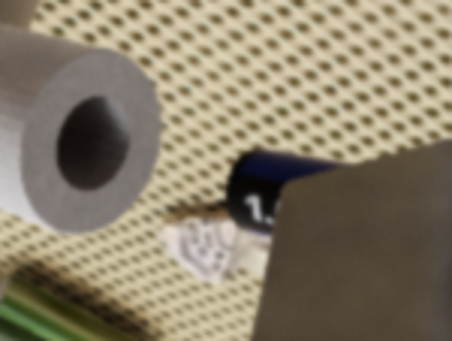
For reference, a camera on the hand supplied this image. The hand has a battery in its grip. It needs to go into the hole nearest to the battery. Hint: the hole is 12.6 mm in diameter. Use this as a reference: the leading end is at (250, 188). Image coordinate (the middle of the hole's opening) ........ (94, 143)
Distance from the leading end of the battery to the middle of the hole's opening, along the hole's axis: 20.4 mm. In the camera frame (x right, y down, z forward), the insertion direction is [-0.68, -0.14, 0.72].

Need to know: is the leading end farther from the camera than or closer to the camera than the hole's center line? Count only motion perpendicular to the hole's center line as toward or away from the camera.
farther

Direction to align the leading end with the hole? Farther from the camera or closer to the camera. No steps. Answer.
closer

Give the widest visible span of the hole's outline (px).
98 px

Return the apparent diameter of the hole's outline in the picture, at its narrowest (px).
71 px

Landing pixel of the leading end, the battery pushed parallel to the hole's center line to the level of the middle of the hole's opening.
(141, 153)
